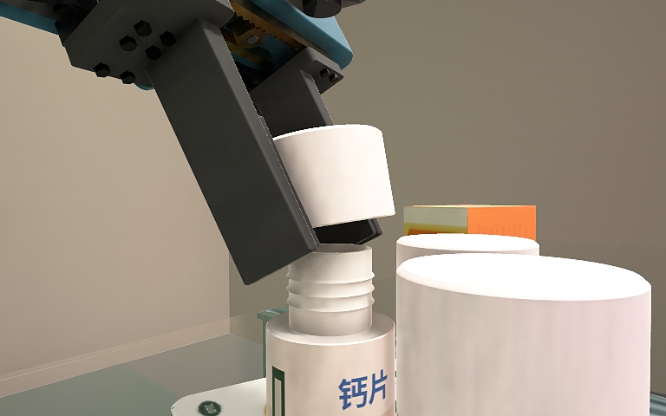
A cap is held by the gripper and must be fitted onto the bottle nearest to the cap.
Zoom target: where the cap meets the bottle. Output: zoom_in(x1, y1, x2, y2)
zoom_in(250, 100, 440, 290)
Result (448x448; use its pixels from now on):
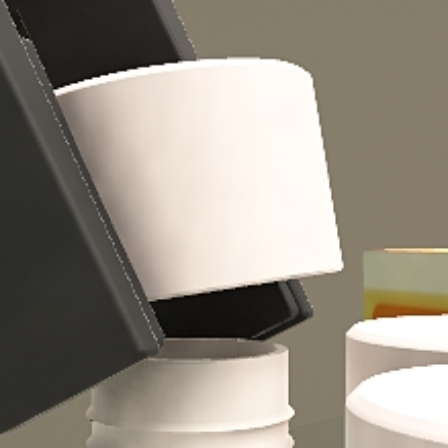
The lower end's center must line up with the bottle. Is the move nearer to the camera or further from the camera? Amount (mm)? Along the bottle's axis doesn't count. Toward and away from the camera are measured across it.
Hard to tell from this view: probably between 7.0 mm nearer and 3.0 mm further. I'd look again from closer, or from another side.
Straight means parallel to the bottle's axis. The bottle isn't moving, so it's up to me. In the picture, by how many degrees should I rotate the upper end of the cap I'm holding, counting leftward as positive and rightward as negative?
-9°
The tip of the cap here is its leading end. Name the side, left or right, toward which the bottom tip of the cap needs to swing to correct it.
left
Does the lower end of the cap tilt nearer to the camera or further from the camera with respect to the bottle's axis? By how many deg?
nearer, 4 degrees
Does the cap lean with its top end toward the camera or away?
away
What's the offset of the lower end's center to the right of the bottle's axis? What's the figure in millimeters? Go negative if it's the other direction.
+0.4
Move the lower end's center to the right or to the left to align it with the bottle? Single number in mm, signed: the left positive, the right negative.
+0.4
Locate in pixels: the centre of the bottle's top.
(189, 348)
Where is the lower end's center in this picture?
(192, 293)
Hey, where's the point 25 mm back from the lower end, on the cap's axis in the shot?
(163, 110)
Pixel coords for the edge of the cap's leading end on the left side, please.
(42, 317)
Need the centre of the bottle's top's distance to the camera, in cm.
13.4 cm
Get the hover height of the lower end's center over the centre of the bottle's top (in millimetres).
7.2 mm
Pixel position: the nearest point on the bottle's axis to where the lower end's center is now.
(189, 294)
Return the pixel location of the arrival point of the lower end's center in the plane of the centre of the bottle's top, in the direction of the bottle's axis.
(192, 347)
